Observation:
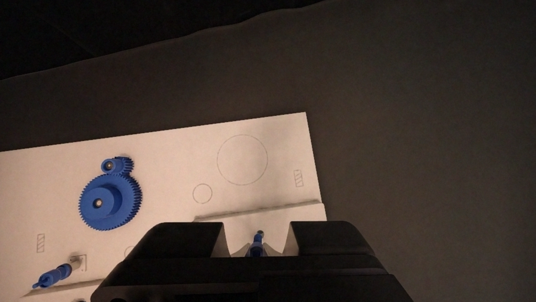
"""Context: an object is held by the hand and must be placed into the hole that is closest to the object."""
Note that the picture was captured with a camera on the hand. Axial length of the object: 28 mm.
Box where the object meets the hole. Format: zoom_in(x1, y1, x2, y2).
zoom_in(220, 190, 320, 290)
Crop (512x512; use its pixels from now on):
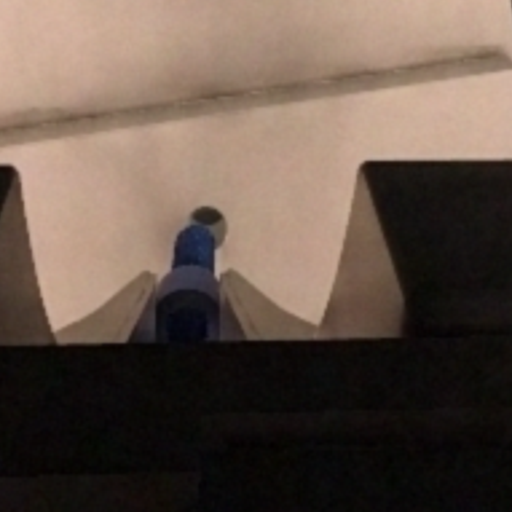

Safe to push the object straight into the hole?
No. Swing the object's rear end 4 degrees toward the viewer, pivoting on its leading end. Move the object 1.8 mm to the right and 1.6 mm toward the viewer. Then guide it straight in.

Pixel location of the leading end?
(195, 243)

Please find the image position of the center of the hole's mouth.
(205, 229)

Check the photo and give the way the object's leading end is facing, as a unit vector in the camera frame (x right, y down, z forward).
[-0.01, 0.05, 1.00]

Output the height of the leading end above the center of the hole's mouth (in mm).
3.6 mm

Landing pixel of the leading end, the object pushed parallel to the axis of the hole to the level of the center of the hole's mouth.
(196, 236)
